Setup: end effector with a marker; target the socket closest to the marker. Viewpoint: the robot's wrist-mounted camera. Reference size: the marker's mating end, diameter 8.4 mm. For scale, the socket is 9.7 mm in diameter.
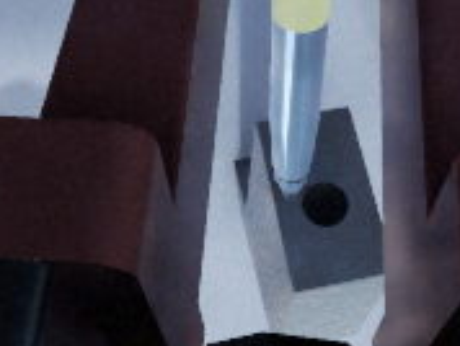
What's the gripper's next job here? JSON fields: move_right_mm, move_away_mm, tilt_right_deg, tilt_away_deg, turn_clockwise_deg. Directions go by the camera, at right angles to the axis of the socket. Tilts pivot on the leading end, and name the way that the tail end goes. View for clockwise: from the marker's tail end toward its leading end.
{"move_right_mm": 7.2, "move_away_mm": 4.6, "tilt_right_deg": 6, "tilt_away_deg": -10, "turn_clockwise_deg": 0}
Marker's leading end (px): (290, 195)
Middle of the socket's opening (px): (325, 204)
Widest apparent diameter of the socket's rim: 47 px
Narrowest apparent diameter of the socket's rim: 44 px
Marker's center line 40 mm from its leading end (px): (297, 61)
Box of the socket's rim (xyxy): [301, 181, 348, 227]
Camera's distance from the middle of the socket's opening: 17.7 cm
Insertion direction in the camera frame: [-0.09, 0.52, 0.85]
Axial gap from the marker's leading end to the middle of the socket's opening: 10.7 mm
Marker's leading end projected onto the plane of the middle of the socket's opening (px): (285, 214)
